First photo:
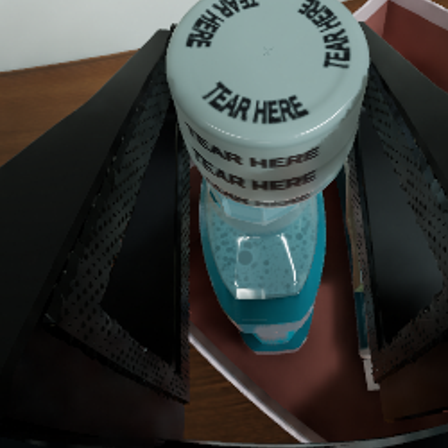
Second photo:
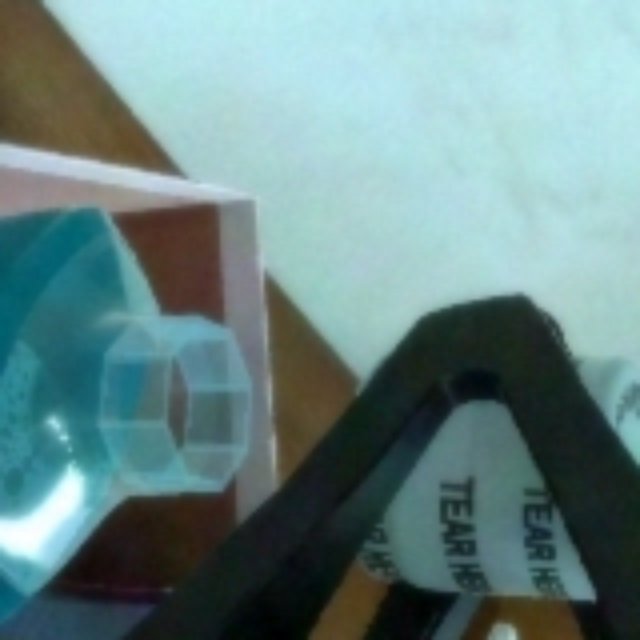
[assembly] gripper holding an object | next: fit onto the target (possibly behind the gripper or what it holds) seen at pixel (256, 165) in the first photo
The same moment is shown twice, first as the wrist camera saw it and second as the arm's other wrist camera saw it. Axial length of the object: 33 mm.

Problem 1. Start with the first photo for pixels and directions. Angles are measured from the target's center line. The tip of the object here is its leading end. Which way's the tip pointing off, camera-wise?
Away from the camera.

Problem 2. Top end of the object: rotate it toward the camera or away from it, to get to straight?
Away

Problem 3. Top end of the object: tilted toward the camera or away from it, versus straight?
Toward

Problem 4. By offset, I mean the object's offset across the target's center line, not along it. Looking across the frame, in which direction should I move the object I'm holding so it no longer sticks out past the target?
To the left.

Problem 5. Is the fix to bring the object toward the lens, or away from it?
Away from the lens, 7.6 mm.

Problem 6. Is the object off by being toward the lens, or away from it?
Toward the lens, 7.6 mm.
